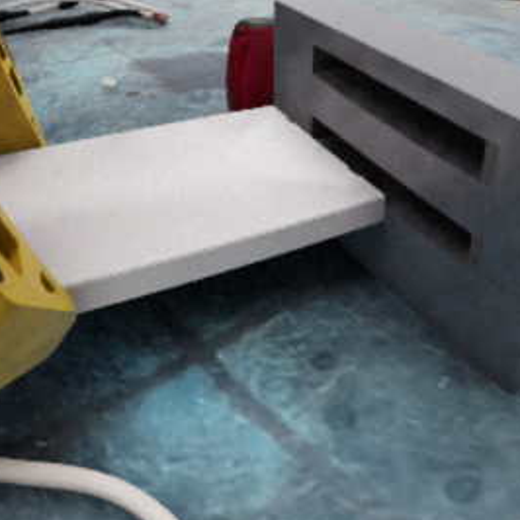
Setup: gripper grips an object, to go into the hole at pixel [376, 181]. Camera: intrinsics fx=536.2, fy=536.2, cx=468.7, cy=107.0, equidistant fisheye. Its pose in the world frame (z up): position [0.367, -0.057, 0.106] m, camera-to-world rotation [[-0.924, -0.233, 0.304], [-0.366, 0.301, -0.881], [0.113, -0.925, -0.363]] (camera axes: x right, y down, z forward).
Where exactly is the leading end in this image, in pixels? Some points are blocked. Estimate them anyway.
[321, 154]
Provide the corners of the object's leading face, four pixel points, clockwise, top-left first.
[273, 105], [389, 194], [387, 219], [273, 124]
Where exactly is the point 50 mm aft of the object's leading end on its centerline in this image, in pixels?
[167, 189]
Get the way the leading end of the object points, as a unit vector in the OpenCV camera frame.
[0.71, -0.15, 0.69]
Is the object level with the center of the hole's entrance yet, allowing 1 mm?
Yes
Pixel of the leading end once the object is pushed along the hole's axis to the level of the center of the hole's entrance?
[320, 154]
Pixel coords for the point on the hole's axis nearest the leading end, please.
[376, 180]
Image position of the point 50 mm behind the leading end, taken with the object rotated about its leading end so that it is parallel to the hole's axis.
[167, 192]
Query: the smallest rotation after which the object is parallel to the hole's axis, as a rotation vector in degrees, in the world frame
[-1, 1, -1]
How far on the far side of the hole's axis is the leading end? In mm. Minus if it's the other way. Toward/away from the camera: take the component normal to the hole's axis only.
28.7
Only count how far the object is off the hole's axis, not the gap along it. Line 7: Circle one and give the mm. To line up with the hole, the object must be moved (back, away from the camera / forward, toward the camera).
Forward, toward the camera, 28.7 mm
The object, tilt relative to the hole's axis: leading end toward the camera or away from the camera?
Away
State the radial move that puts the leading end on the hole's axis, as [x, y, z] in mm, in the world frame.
[-27.6, 12.9, 5.7]
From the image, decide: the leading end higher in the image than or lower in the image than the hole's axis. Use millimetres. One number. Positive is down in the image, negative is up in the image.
-11.7
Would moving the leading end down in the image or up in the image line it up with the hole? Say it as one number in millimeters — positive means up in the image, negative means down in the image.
-11.7
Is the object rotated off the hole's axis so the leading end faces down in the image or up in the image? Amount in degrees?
Down, 1 degree
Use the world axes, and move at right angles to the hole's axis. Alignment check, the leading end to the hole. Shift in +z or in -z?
+z
